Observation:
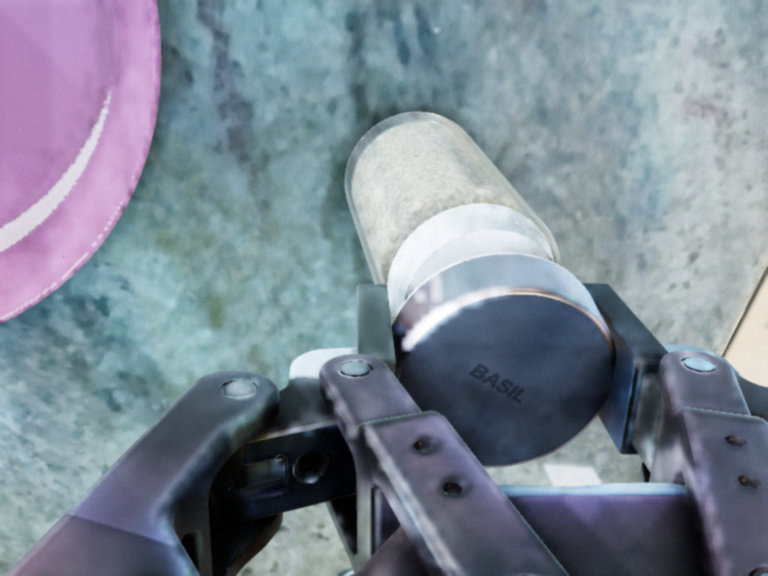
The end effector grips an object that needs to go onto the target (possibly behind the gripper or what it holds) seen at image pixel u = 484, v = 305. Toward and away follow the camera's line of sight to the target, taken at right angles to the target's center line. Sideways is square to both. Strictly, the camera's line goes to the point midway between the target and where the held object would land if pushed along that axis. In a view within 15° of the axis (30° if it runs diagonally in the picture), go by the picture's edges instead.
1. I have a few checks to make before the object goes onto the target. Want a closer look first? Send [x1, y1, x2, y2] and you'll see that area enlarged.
[320, 110, 700, 490]
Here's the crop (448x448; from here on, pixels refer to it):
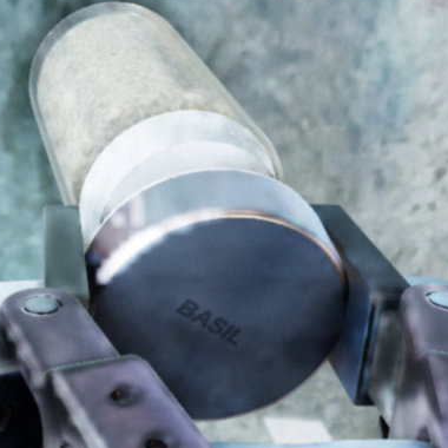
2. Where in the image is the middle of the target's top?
[193, 230]
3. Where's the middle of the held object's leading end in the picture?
[203, 276]
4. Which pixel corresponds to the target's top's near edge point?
[150, 148]
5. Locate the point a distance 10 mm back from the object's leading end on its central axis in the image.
[216, 310]
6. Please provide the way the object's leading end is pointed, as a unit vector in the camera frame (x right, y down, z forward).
[-0.09, -0.51, 0.85]
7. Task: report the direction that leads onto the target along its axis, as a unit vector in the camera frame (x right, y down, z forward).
[-0.16, -0.49, 0.86]
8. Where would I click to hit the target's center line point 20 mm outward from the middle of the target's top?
[225, 289]
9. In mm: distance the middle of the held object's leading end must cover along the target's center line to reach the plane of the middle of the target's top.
15 mm
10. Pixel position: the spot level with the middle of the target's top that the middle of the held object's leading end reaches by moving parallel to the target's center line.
[181, 234]
